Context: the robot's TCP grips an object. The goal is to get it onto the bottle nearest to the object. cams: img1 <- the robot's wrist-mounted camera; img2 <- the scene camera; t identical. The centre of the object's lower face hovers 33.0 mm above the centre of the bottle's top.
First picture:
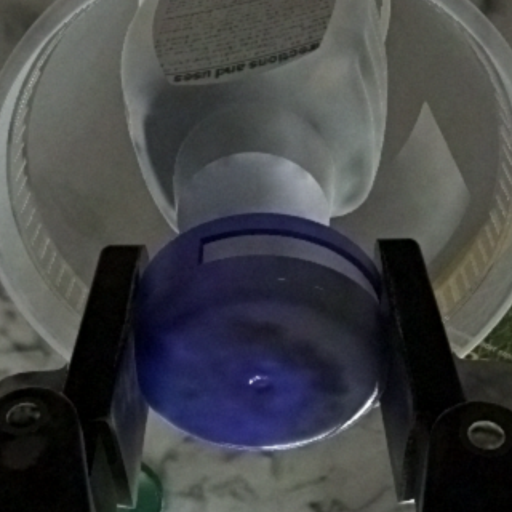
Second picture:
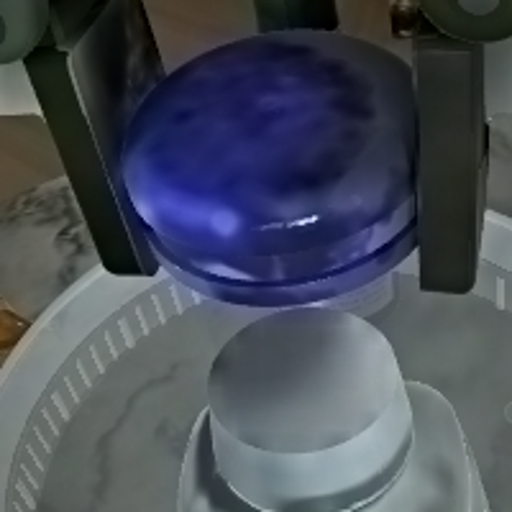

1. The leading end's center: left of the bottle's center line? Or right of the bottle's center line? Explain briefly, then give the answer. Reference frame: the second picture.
Leading end at (291, 194), bottle at (301, 375)
Gap along the axis ≈ 33.0 mm
Pushed straight on, it lands at (319, 356)
Its miss has a component of 21.1 px right
Scale that way ≈ 6.3 px/mm
Offset = 21.1 / 6.3 = 3.3 mm
Answer: right
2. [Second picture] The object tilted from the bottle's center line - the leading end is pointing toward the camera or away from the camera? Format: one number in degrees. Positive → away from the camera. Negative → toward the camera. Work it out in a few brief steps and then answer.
If it were straight, the object would be seen about 53° from end-on
It's seen about 47° from end-on
Its back end leans 53 - 47 = 6° toward the camera, so its leading end points away from the camera
Answer: 6
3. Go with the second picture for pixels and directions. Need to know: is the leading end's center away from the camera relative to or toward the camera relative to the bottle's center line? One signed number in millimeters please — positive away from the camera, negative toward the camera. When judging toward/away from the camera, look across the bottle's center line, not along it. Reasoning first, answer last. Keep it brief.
The second picture: leading end at (291, 194), bottle at (301, 375)
The first picture: leading end at (261, 309), bottle at (252, 221)
Let g be the gap along the axis, d the offset away from the second picture's camera, and s the offset to the right in the second picture
s ≈ 3.4 mm
In the second picture it looks 24.3 mm out along the axis: 0.66 g + 0.75 d - 0.01 s = 24.3
In the first picture it looks 14.2 mm out along the axis: 0.54 g - 0.77 d - 0.33 s = 14.2
Solving: g = 33.1 mm, d = 3.3 mm
Answer: 3.3
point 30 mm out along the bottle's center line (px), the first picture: (250, 317)
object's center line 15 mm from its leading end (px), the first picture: (261, 381)
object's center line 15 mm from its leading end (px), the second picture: (271, 108)
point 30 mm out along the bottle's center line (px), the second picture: (272, 230)
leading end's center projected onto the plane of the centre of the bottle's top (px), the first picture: (262, 202)
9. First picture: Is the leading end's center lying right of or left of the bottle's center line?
right
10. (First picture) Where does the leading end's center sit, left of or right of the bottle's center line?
right
